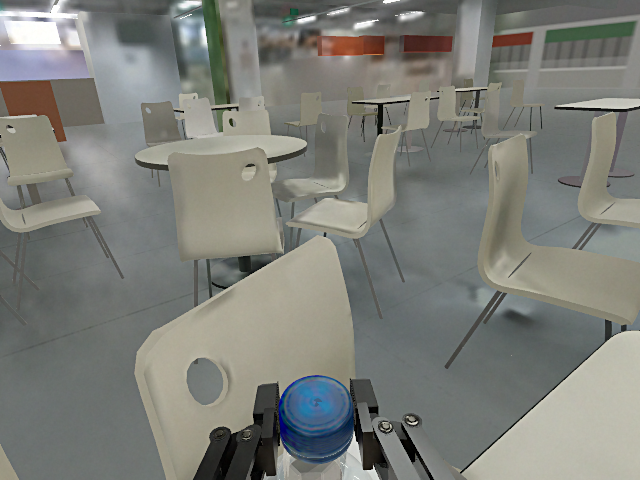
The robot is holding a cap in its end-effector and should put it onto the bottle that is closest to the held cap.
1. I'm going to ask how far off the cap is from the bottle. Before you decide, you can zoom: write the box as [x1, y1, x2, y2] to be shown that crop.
[250, 360, 370, 480]
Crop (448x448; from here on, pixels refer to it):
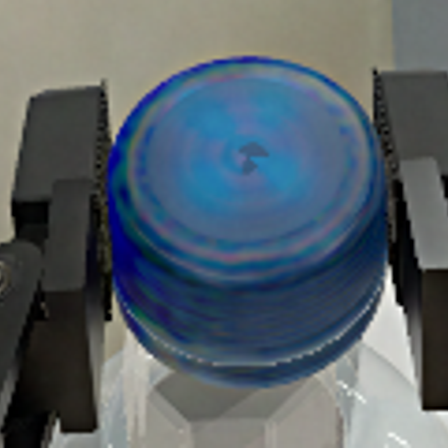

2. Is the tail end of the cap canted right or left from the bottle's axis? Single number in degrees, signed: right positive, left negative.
1

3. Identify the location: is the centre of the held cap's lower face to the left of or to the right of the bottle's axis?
Right
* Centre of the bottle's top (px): x=229, y=332
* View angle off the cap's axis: 38°
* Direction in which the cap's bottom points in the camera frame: [0.02, 0.89, 0.45]

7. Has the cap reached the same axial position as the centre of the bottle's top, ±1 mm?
No
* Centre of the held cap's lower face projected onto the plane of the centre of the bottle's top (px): x=253, y=329
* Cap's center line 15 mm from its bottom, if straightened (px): x=244, y=162
